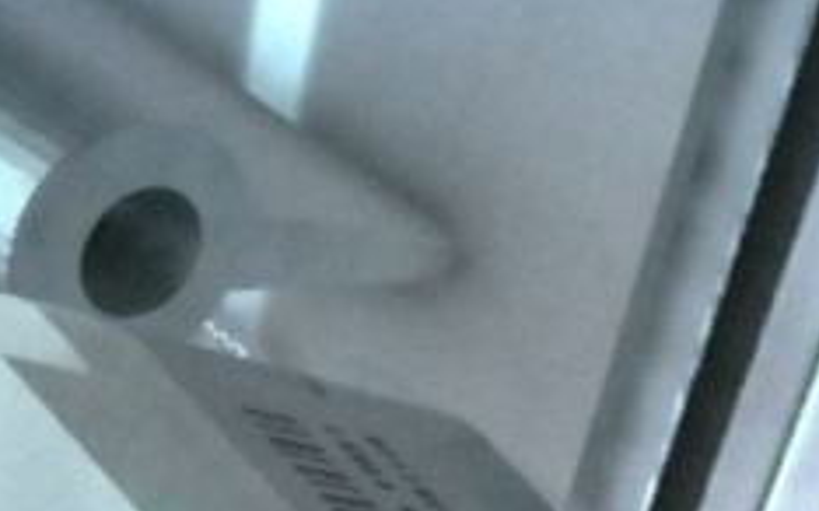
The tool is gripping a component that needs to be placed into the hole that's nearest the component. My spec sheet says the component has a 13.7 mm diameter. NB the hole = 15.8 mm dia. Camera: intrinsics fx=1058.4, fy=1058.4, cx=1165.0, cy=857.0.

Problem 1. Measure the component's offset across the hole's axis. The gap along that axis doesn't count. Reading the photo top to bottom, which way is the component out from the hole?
Toward the bottom

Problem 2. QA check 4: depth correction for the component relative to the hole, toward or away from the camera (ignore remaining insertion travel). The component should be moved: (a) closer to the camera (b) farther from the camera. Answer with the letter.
a

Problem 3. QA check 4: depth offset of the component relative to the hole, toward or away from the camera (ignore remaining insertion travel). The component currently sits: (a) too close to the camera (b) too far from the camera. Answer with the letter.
b

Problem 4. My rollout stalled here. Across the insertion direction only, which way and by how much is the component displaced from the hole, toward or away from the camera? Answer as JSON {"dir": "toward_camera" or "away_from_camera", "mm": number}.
{"dir": "away_from_camera", "mm": 2.1}

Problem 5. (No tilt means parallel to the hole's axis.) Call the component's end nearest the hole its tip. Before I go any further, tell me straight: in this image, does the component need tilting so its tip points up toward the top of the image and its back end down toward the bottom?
No
